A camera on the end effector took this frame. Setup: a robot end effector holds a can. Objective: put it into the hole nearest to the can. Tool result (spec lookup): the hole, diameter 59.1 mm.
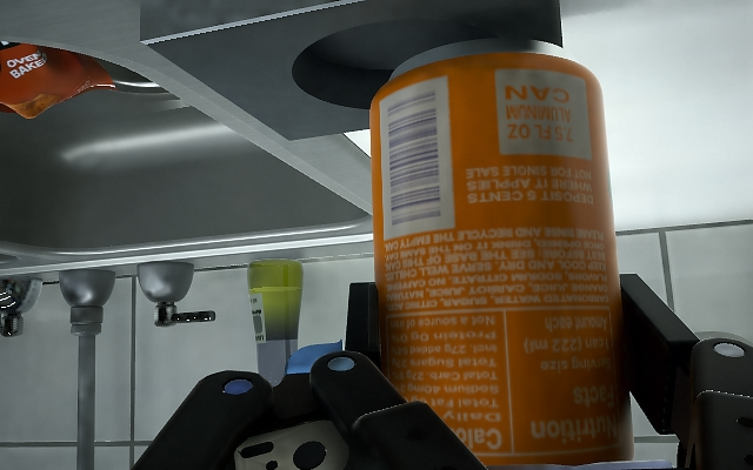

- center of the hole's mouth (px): [401, 71]
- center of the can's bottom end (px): [481, 78]
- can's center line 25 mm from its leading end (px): [486, 171]
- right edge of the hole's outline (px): [512, 61]
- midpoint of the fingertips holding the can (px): [489, 306]
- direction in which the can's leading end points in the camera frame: [-0.03, -0.99, 0.16]
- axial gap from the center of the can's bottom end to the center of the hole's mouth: 6.0 mm
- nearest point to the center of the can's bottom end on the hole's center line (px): [402, 92]
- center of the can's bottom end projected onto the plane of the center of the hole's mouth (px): [479, 56]
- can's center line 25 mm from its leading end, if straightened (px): [488, 171]
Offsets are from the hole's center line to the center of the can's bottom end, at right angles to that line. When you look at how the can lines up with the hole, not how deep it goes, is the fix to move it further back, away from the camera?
Yes
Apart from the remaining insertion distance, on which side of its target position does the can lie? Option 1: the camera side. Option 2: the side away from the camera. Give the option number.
1
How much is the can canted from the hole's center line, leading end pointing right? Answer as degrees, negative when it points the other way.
+1
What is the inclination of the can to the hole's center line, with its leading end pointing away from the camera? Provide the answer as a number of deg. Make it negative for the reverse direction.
0
